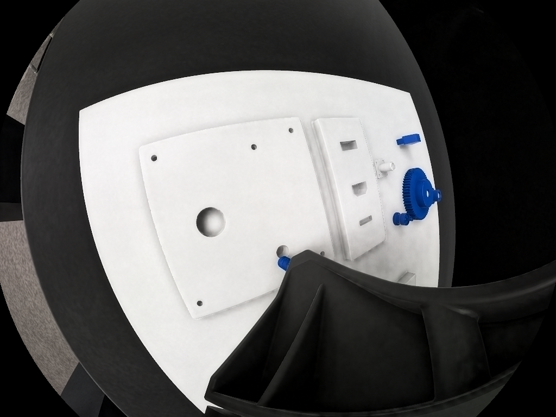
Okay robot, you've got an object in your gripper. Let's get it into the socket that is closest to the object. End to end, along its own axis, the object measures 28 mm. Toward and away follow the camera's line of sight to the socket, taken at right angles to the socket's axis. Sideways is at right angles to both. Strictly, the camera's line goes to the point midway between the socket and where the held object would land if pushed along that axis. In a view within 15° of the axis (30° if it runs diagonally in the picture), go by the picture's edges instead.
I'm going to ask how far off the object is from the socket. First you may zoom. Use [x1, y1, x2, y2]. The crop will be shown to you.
[240, 220, 340, 320]
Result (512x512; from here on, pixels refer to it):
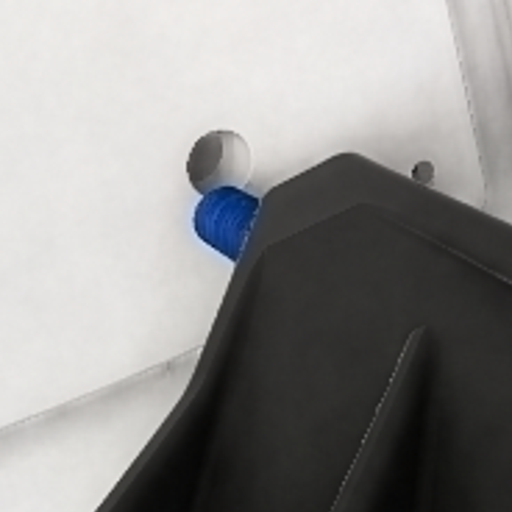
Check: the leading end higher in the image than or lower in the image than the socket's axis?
lower
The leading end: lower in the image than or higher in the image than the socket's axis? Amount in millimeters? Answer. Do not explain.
5.6 mm lower
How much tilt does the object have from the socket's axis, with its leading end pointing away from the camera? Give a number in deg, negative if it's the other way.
-1
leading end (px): [222, 215]
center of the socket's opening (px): [220, 164]
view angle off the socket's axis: 27 degrees
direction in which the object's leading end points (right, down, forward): [-0.39, -0.01, 0.92]
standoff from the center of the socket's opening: 2.5 mm
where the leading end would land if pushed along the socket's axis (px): [214, 210]
